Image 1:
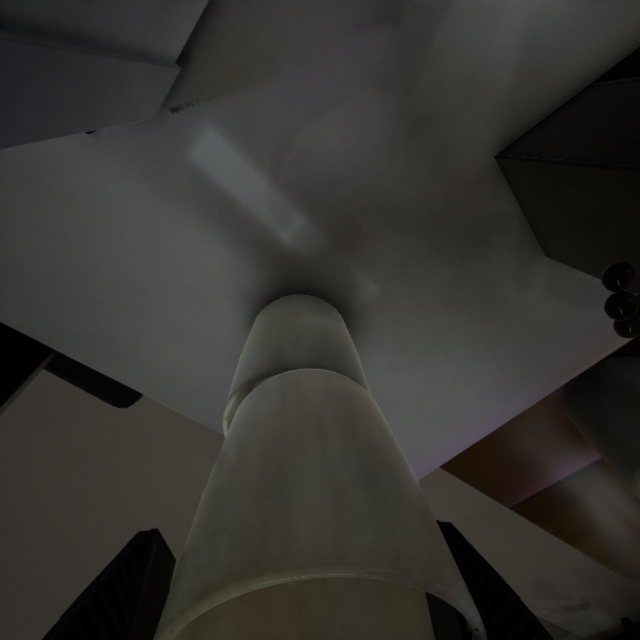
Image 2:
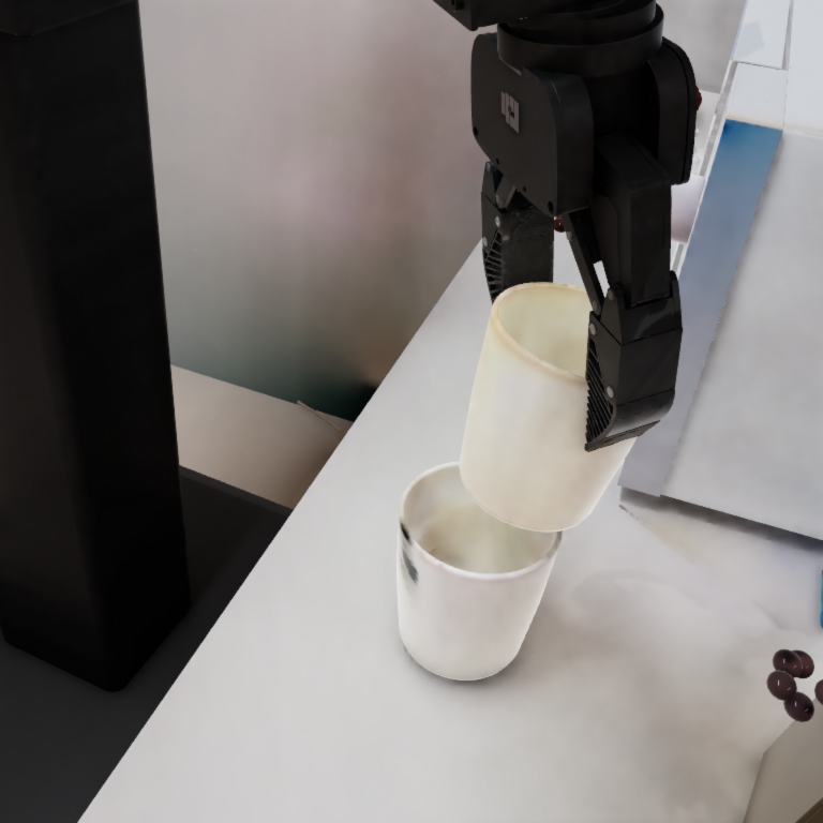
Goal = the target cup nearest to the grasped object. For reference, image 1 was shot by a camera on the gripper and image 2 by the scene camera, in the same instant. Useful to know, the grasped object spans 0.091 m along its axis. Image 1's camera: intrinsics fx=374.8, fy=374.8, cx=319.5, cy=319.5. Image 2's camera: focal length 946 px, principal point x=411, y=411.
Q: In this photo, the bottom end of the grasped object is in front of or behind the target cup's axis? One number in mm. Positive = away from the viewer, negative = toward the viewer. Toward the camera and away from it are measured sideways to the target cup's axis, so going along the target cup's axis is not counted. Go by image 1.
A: -19
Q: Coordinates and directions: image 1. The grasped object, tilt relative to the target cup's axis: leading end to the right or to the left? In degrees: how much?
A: 1 degree left
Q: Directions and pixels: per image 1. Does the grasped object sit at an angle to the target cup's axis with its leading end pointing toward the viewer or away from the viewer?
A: Away
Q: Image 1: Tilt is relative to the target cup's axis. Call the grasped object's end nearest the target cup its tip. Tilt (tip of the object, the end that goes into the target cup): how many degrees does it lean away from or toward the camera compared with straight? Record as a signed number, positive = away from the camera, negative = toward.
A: 8°
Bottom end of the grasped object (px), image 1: x=307, y=427
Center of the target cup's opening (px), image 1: x=300, y=428
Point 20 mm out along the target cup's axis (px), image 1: x=301, y=460
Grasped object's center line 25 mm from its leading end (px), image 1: x=310, y=469
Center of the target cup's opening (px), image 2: x=480, y=514
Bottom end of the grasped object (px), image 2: x=524, y=486
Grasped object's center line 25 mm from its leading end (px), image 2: x=539, y=447
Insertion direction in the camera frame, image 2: [-0.08, 0.78, 0.62]
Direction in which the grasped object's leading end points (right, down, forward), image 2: [-0.21, 0.79, 0.58]
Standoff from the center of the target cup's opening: 17 mm
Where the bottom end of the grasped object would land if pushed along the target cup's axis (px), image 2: x=519, y=512
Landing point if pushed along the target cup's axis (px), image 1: x=307, y=401
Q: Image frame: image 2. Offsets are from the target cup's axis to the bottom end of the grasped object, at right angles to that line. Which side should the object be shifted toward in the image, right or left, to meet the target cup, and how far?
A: Left, 18 mm
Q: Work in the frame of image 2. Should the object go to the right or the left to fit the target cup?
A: It should go to the left.
